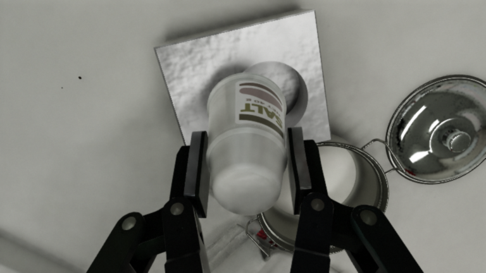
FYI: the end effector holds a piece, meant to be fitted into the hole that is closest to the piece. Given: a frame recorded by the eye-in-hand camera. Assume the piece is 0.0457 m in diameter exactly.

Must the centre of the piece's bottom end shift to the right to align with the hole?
yes

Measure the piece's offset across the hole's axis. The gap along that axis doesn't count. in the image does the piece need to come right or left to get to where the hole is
right

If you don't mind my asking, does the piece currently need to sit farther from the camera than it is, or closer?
farther

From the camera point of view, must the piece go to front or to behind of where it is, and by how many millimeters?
To behind, 5.1 mm

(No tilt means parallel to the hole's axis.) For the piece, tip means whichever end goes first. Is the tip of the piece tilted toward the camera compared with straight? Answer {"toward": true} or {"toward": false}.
{"toward": true}

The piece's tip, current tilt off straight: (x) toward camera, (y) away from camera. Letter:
x

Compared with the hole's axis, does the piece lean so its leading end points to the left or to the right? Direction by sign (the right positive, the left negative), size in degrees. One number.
7

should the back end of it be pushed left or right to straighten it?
right
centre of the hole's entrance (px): [269, 100]
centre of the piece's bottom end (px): [246, 108]
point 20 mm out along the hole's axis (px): [273, 109]
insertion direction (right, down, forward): [-0.04, -0.38, 0.93]
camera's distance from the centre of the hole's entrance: 21.0 cm
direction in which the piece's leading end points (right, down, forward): [0.02, -0.57, 0.82]
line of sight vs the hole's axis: 17°
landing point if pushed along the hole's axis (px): [245, 99]
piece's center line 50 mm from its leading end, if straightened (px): [251, 142]
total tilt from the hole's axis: 13°
